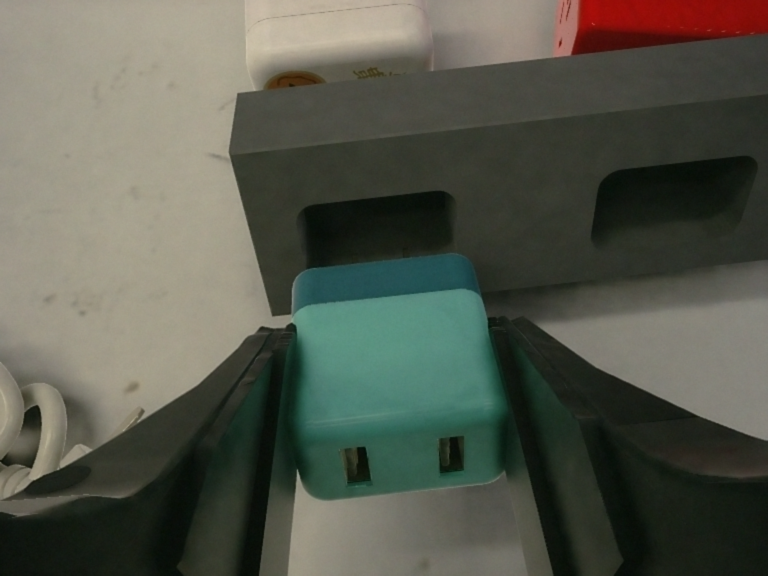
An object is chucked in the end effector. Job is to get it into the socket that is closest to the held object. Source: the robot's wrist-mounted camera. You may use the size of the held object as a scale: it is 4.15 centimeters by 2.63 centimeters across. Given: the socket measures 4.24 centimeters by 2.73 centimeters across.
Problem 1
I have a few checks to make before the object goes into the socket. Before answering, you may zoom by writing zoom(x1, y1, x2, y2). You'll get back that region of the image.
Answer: zoom(130, 106, 600, 576)
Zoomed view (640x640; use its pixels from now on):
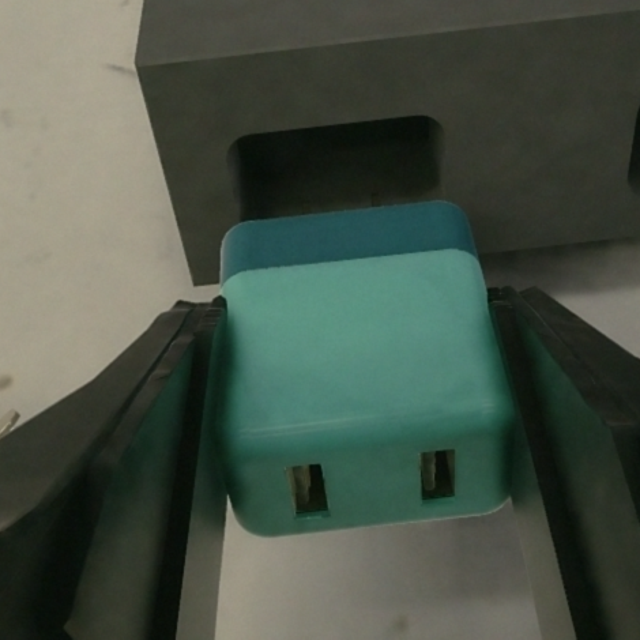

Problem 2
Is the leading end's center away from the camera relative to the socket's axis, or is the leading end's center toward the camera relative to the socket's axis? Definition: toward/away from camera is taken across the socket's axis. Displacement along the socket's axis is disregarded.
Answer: toward

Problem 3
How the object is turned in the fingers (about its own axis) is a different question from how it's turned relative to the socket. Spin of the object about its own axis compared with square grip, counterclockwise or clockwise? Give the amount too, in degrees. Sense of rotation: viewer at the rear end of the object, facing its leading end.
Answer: counterclockwise, 1.7 degrees

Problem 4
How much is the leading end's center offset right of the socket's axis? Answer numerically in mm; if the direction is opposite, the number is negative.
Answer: -0.2

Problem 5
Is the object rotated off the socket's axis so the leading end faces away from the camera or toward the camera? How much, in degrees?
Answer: away, 0.5 degrees

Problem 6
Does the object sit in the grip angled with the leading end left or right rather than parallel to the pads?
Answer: left

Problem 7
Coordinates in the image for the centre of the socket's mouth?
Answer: (339, 181)

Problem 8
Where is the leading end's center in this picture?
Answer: (341, 204)

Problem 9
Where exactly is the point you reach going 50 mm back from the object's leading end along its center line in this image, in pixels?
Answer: (365, 418)

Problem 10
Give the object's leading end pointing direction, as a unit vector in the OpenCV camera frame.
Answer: [-0.07, -0.67, 0.74]

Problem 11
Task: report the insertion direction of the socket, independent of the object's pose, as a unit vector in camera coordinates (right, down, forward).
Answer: [-0.08, -0.67, 0.74]

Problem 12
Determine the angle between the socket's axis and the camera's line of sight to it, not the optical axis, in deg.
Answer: 38.6 degrees

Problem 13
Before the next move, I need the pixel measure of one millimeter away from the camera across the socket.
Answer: 3.9

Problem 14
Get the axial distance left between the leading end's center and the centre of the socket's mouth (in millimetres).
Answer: 12.1 mm

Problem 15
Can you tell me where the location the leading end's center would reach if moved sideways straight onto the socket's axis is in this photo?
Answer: (344, 220)

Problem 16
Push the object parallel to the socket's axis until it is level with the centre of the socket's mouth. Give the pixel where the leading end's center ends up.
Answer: (336, 164)

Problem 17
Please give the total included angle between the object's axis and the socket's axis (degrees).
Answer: 0.7 degrees
